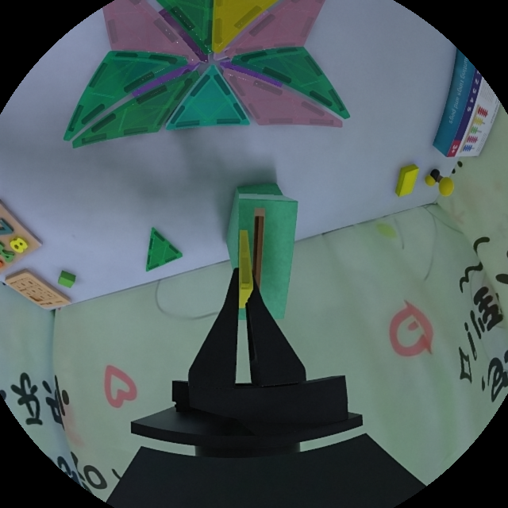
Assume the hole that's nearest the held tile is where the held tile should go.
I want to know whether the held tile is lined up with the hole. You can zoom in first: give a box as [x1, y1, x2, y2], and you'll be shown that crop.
[160, 180, 360, 380]
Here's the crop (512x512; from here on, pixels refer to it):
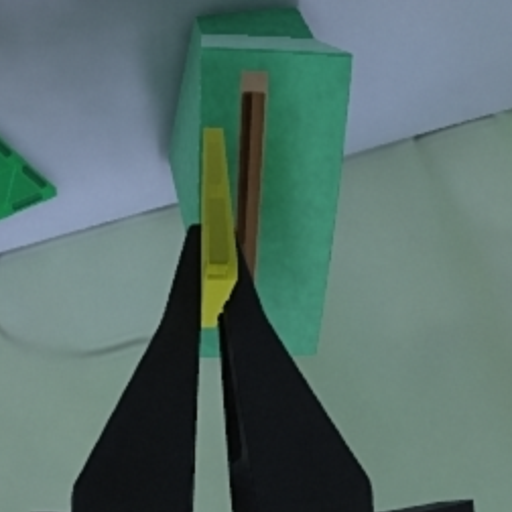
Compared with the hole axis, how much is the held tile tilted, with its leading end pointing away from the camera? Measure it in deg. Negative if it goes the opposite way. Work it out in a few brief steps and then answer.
If it were straight, the held tile would be seen about 27° from end-on
It's seen about 30° from end-on
Its rear end leans 30 - 27 = 3° farther from the camera, so its leading end points closer to the camera
Answer: -3
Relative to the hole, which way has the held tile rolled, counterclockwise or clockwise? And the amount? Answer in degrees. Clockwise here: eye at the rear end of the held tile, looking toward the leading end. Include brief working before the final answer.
Across its leading end, its midline runs from [201, 235] to [218, 235]
Matched to the hole, that would run from [201, 235] to [218, 235]
So it's rolled about 0°
Answer: 0°
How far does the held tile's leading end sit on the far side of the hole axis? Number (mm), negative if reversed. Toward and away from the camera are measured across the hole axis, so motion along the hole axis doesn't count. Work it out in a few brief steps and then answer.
Leading end at [209, 235], hole at [248, 201]
Gap along the axis ≈ 12.3 mm
Pushed straight in, it lands at [209, 218]
Its miss has a component of 12.6 px farther from the camera
Scale that way ≈ 2.74 px/mm
Offset = 12.6 / 2.74 = 4.6 mm
Answer: 4.6
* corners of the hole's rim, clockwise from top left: [242, 91], [265, 92], [253, 293], [233, 293]
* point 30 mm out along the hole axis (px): [257, 242]
